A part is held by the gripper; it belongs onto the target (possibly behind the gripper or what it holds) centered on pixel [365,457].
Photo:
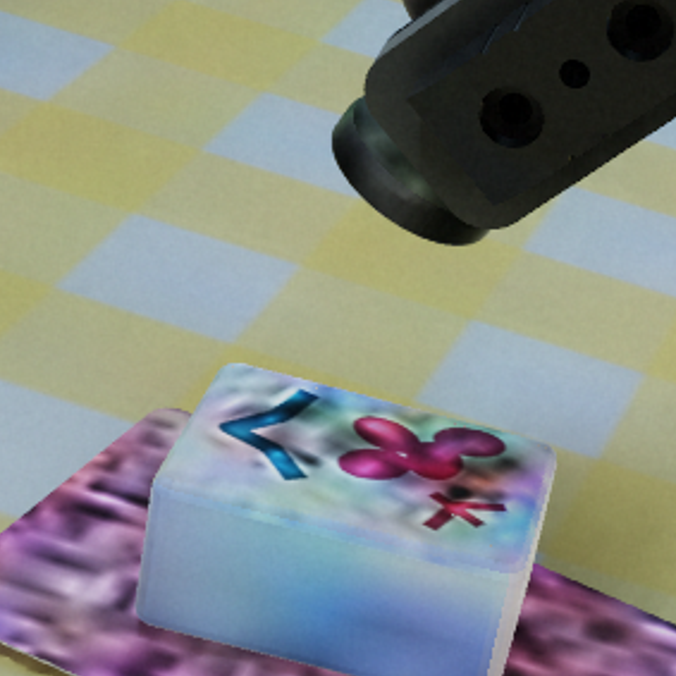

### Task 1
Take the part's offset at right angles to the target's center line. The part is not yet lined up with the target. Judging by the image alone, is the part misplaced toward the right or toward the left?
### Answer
Toward the left

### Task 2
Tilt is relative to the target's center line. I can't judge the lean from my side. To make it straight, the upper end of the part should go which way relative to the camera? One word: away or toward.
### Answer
away

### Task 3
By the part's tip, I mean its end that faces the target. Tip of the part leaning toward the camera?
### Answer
No

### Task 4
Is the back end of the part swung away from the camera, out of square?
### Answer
No

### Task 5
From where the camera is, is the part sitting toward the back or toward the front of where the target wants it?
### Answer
back

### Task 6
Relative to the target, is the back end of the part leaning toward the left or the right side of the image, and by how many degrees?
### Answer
Toward the right side, 23 degrees

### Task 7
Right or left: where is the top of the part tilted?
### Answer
right

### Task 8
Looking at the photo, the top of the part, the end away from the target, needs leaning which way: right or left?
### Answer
left
